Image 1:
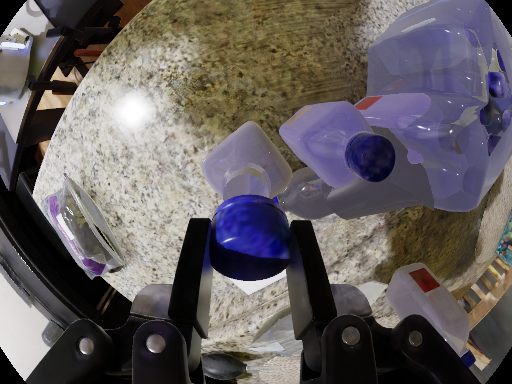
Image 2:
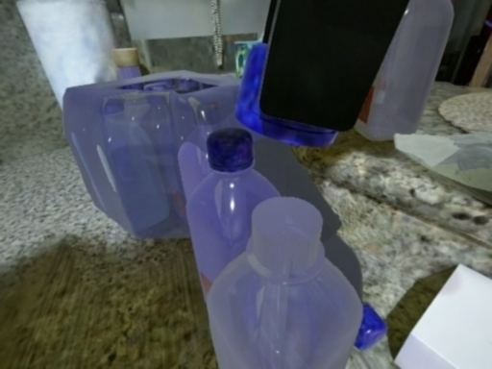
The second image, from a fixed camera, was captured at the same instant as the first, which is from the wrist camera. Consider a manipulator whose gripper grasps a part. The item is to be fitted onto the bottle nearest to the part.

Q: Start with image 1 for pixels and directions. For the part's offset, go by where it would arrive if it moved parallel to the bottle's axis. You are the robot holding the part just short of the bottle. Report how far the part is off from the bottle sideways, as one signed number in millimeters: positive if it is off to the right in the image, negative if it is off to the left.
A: +1.6 mm
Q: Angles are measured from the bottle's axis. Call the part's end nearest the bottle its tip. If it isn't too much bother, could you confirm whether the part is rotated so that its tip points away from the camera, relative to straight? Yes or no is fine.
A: No
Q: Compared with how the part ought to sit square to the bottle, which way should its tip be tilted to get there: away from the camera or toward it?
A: Away from the camera
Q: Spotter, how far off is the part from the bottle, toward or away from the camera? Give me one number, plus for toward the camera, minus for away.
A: +1.9 mm
